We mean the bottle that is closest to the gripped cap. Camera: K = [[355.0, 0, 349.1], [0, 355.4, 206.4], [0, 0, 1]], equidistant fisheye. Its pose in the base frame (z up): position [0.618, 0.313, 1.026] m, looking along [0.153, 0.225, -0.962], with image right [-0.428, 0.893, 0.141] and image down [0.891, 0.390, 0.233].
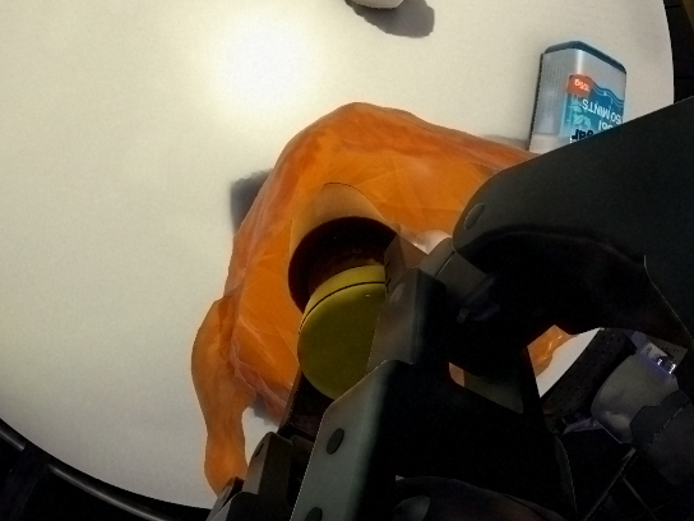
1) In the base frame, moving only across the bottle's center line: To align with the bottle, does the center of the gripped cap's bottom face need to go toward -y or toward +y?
+y
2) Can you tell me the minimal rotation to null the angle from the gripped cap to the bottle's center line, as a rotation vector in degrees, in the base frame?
[-7, -4, 0]
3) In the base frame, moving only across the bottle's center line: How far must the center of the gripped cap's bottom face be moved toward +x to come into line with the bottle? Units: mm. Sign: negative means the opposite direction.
1.8
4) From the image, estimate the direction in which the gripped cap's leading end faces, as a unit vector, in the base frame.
[-0.07, 0.12, -0.99]
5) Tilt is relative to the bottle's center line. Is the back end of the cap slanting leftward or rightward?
It slants leftward.
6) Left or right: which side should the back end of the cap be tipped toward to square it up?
Right
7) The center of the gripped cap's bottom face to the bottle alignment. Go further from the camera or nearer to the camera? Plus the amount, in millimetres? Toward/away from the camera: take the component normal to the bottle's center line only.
further, 2.0 mm
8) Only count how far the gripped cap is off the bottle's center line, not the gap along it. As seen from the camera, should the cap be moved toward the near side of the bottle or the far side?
far
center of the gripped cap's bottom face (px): [371, 327]
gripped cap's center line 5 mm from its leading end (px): [372, 336]
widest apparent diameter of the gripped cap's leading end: 135 px
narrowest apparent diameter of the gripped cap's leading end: 110 px
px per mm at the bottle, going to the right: 3.0
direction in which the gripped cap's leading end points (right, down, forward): [0.00, -0.25, 0.97]
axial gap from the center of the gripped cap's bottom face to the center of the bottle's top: 13.6 mm
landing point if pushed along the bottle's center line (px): [362, 304]
